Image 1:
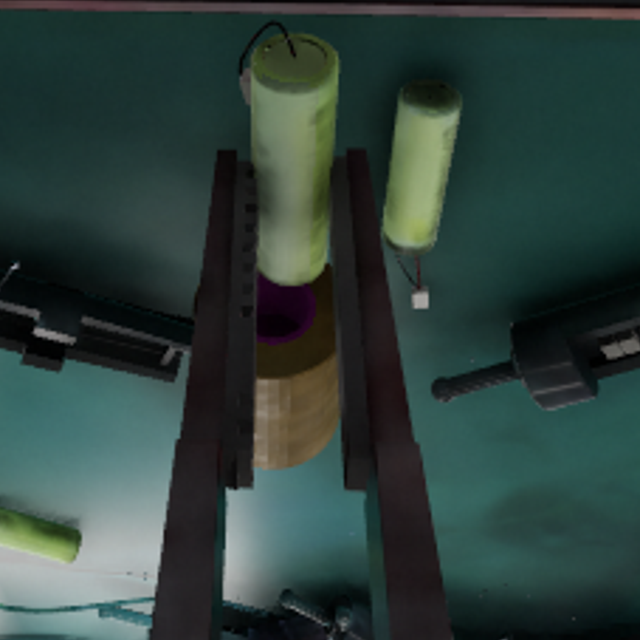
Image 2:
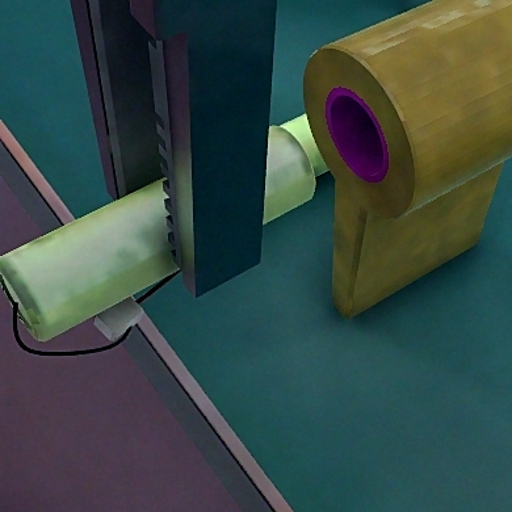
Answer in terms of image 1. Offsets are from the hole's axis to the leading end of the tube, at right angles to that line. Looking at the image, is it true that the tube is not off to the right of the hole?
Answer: No
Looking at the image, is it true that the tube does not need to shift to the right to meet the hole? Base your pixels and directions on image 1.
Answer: Yes
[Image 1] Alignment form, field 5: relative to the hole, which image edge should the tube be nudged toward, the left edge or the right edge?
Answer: Left edge
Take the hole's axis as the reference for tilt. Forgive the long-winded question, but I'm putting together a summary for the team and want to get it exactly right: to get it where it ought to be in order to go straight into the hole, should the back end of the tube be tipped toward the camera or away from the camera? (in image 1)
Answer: Toward
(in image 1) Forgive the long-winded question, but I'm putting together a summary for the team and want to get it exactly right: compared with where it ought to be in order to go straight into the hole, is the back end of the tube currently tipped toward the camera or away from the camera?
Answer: Away
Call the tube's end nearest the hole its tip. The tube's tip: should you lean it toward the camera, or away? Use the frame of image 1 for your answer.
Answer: away
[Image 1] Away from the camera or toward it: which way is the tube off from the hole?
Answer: away
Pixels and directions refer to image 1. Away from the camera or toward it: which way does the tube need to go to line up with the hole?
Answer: toward
